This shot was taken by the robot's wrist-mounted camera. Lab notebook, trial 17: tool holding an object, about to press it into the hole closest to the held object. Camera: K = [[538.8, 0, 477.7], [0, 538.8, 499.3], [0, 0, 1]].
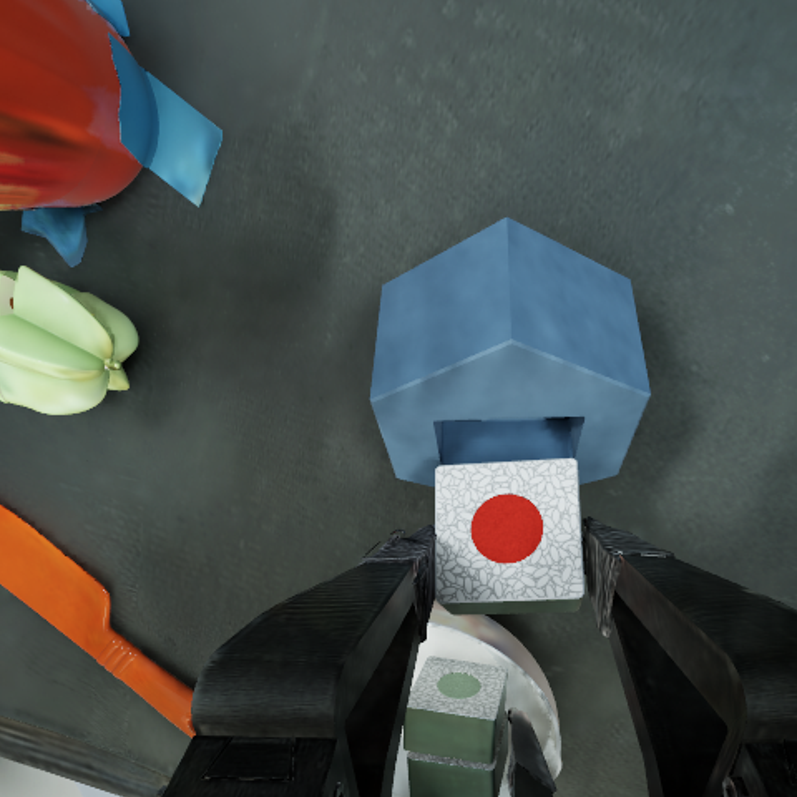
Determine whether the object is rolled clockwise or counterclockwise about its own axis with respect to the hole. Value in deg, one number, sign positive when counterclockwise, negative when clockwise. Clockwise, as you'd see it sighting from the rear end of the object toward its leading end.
+5
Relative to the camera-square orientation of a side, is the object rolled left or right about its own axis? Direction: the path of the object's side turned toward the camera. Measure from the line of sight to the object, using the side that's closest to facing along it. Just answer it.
Left
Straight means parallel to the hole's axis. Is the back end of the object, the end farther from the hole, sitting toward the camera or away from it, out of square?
Away from it
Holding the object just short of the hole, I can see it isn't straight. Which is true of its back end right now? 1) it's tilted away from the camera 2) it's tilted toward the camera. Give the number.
1
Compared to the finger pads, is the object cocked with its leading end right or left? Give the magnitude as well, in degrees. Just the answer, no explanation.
0°
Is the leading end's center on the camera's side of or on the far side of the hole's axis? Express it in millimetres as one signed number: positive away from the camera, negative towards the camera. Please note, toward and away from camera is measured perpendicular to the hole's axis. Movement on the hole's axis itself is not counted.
+5.2
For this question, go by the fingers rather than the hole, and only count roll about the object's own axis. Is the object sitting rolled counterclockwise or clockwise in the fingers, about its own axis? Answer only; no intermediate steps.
Counterclockwise
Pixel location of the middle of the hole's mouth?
(507, 442)
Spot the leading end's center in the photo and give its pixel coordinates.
(507, 476)
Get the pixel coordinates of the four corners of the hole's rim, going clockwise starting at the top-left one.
(432, 419), (585, 416), (573, 463), (440, 465)
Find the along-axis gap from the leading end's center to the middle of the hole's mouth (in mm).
8.0 mm
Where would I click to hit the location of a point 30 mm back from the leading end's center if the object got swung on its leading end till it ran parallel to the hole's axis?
(510, 578)
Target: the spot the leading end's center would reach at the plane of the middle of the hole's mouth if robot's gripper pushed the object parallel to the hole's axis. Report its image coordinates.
(507, 452)
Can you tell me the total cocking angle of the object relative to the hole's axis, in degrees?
6°
